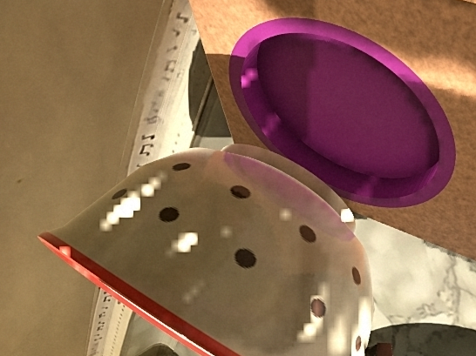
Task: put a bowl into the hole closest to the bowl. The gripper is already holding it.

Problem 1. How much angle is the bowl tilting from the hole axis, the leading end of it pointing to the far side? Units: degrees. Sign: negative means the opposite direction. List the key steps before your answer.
If it were straight, the bowl would be seen about 64° from end-on
It's seen about 69° from end-on
Its back end leans 69 - 64 = 5° to the far side, so its leading end points to the near side
Answer: -5

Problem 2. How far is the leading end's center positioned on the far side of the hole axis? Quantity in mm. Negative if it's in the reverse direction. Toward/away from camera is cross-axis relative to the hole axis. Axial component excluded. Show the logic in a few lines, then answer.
Leading end at (285, 195), hole at (334, 124)
Gap along the axis ≈ 25.0 mm
Pushed straight in, it lands at (319, 144)
Its miss has a component of 24.7 px to the far side
Scale that way ≈ 1.58 px/mm
Offset = 24.7 / 1.58 = 15.6 mm
Answer: +15.6

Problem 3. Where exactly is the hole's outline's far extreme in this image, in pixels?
(303, 169)

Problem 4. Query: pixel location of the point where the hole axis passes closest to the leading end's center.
(298, 177)

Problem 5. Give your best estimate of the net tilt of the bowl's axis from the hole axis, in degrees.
5 deg
